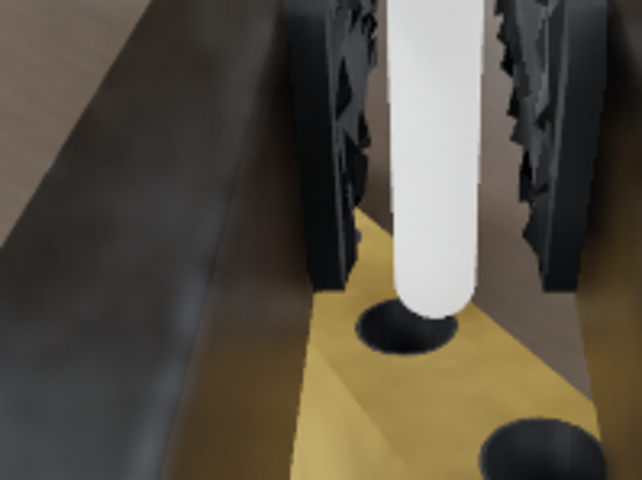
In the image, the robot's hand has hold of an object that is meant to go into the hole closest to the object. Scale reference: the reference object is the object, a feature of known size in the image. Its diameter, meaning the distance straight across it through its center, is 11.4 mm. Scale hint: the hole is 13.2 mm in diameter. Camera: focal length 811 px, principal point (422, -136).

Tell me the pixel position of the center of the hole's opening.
(406, 324)
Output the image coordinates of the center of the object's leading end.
(435, 284)
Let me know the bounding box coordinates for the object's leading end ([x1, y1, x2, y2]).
[395, 249, 474, 321]
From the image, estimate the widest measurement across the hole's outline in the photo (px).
94 px
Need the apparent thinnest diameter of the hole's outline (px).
53 px
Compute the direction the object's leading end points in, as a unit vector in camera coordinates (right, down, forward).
[0.01, 0.90, 0.43]
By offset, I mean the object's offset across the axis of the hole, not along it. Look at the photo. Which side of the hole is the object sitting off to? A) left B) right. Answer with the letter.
B
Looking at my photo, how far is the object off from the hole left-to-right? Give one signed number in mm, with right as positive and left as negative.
+4.1 mm
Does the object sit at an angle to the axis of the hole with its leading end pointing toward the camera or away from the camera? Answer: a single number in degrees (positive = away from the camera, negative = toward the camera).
25
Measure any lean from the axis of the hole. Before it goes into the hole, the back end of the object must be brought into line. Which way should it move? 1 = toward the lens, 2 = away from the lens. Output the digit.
2
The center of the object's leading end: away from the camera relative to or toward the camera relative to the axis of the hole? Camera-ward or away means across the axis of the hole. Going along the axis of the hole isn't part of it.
Away
